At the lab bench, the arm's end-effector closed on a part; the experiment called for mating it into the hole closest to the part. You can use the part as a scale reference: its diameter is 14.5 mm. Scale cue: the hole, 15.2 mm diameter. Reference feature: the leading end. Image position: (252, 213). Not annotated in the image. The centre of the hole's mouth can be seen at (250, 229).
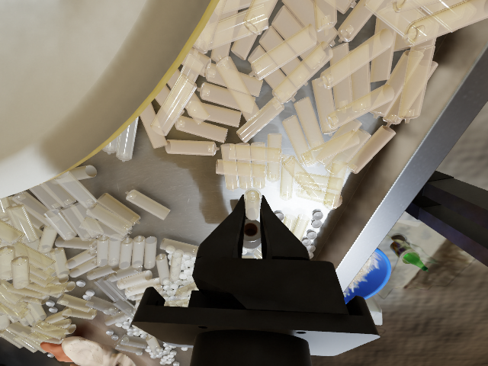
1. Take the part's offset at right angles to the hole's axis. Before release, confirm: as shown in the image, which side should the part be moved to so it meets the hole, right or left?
Left
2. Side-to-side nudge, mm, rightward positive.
-1.7 mm
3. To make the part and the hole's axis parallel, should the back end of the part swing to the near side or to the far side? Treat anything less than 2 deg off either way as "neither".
far side
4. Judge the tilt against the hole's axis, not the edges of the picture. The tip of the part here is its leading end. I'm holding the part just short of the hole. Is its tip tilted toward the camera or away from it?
Away from the camera.
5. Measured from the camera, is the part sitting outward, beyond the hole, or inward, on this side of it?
Outward
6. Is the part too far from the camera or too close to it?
Too far from the camera, by 6.7 mm.
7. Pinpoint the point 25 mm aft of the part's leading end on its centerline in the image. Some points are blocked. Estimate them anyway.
(252, 205)
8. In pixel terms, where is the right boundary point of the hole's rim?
(257, 229)
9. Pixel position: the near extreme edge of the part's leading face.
(252, 220)
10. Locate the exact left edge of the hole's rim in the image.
(243, 229)
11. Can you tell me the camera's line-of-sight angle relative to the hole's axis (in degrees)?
27
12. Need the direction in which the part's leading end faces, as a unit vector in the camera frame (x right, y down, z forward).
[0.04, 0.44, 0.90]
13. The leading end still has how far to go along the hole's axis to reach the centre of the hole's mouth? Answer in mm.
22.3 mm
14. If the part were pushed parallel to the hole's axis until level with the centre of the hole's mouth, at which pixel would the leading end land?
(252, 224)
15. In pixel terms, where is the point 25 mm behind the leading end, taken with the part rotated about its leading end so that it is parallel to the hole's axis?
(253, 199)
